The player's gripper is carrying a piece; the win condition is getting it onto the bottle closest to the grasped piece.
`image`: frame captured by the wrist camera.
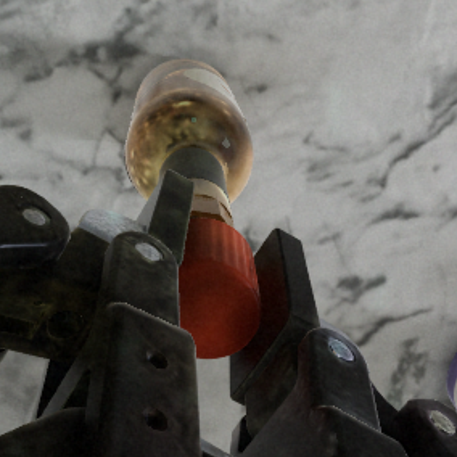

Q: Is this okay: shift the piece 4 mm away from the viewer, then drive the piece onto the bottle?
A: Not yet. Tilt the piece's back end 4.9° to the right and 5.8° toward the viewer, pivoting on its leading end. Then make that move, and push it straight on.

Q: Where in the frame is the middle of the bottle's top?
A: (199, 244)

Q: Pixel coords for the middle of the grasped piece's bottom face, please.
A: (203, 263)

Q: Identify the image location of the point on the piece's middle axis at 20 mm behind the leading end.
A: (200, 316)

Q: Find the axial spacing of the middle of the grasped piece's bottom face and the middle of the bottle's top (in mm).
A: 19 mm

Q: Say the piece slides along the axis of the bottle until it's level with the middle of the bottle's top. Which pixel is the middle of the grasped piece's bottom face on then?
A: (200, 231)

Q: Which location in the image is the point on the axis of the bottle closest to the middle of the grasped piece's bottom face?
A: (202, 278)
